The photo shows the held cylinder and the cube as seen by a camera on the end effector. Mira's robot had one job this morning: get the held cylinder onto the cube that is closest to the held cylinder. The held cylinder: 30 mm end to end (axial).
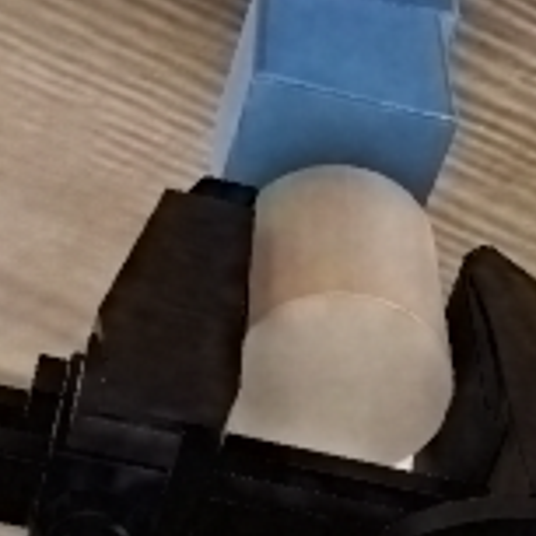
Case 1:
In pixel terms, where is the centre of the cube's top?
(329, 180)
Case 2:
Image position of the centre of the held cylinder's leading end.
(332, 249)
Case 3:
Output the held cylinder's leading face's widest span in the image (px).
202
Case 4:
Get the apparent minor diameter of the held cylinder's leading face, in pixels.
168
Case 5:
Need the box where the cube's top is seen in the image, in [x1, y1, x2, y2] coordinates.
[201, 71, 463, 279]
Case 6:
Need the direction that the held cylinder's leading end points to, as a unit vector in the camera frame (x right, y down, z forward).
[0.00, -0.42, 0.91]
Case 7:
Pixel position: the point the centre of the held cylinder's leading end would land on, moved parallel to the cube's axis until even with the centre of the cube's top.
(332, 241)
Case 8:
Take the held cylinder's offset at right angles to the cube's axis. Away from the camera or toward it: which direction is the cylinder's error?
Away from the camera.
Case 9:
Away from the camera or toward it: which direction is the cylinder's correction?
Toward the camera.
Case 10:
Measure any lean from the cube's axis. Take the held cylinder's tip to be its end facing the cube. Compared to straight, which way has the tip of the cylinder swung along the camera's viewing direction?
Away from the camera
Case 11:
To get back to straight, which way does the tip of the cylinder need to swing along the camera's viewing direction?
Toward the camera
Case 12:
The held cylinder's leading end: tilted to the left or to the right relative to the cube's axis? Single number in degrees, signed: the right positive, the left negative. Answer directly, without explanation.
0
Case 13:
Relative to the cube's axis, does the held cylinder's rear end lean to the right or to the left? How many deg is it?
0°
